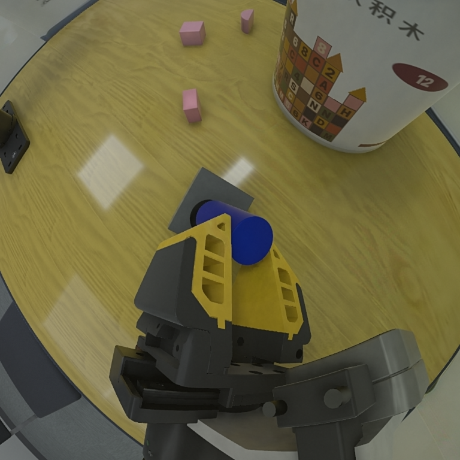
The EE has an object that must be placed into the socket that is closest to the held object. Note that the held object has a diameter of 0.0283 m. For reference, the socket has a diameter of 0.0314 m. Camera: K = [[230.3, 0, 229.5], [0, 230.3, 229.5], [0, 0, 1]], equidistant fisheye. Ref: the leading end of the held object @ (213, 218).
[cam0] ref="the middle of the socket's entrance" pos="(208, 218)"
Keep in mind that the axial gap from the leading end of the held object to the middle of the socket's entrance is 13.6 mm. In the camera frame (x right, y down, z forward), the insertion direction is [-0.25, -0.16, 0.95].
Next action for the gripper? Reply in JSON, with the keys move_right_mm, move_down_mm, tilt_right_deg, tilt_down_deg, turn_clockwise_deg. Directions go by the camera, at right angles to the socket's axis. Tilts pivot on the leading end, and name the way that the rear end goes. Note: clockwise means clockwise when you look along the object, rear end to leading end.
{"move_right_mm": -1.1, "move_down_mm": 1.6, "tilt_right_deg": -11, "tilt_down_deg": -7, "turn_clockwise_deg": 0}
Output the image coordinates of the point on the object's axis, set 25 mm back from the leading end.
(227, 226)
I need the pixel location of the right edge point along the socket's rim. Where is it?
(227, 218)
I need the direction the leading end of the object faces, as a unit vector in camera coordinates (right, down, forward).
[-0.44, -0.26, 0.86]
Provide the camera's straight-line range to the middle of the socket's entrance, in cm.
18.9 cm
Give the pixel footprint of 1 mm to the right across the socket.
1.2
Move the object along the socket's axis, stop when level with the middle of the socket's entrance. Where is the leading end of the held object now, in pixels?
(210, 216)
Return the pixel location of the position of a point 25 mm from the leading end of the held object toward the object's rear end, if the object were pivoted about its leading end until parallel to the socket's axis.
(220, 222)
